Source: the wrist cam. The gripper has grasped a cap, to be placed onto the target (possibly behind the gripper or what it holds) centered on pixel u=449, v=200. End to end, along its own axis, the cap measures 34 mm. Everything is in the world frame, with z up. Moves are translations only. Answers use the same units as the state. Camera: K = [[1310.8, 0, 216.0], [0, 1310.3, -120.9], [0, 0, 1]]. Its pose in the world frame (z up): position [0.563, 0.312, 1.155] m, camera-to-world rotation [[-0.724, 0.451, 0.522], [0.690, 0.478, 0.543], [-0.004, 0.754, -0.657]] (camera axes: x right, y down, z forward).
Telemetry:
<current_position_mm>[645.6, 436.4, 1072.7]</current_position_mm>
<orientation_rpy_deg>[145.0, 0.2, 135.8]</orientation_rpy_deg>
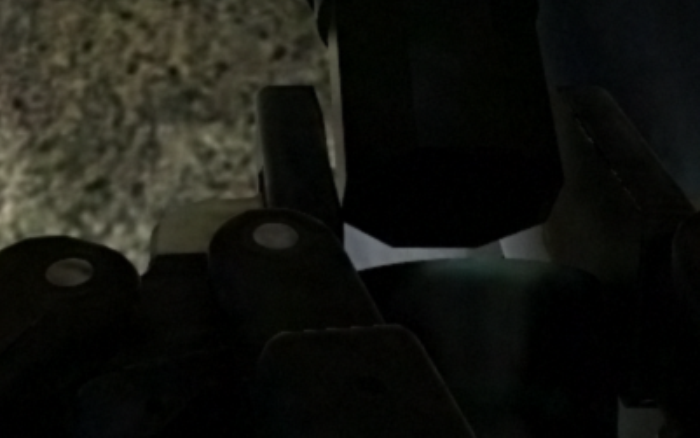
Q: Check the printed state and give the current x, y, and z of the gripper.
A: [645.6, 436.4, 1072.7]

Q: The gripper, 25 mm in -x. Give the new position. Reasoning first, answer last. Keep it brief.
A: Now at [645.6, 436.4, 1072.7]
Move by [-25.0, 0.0, 0.0]
x: 645.6 - 25.0 = 620.6
y: 436.4 + 0.0 = 436.4
z: 1072.7 + 0.0 = 1072.7
=> [620.6, 436.4, 1072.7]

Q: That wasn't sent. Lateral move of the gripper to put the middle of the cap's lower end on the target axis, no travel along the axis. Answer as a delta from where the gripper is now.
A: [-2.8, -3.7, 0.0]
